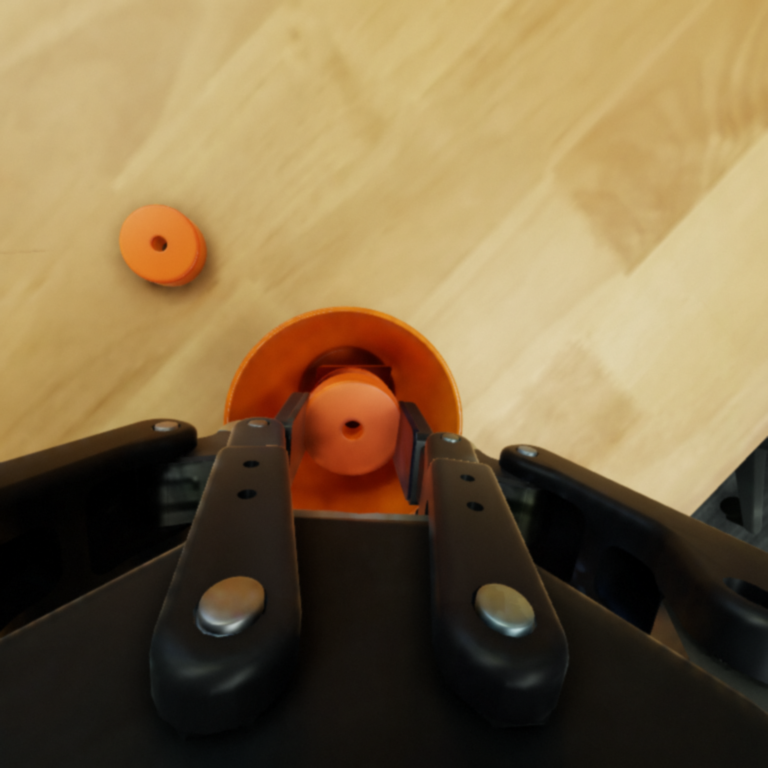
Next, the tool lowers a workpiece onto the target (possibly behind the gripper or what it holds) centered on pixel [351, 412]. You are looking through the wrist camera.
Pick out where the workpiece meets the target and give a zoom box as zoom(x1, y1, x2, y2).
zoom(270, 320, 440, 490)
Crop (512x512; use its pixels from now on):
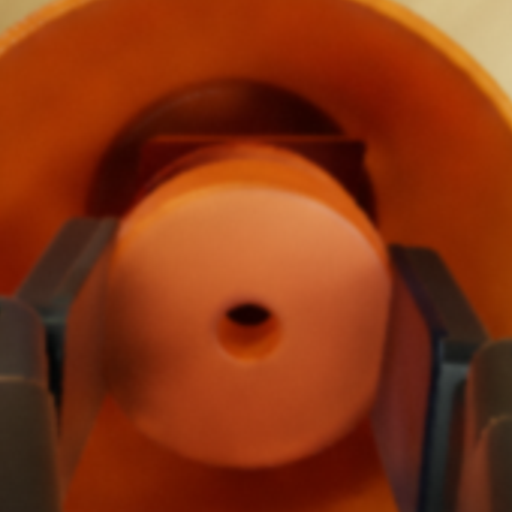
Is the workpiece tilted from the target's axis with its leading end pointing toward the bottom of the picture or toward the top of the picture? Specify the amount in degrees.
11.3° up
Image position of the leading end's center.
x=249, y=298
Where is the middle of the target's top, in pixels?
x=245, y=278
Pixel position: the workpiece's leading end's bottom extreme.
x=250, y=428
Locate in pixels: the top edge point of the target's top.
x=243, y=144
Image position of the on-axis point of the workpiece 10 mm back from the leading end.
x=249, y=332
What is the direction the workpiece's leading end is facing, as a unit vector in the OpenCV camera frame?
[-0.09, -0.30, 0.95]
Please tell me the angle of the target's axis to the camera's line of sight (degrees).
10.9
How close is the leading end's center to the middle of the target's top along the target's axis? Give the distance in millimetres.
Hard to tell from nearly end-on: about 0 to 16 mm. A side view would settle it.
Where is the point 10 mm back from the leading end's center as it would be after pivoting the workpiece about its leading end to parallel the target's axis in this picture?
x=250, y=316
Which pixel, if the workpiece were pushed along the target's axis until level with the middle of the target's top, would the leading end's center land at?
x=247, y=279
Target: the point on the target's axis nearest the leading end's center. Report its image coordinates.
x=246, y=297
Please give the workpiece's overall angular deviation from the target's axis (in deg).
11.3
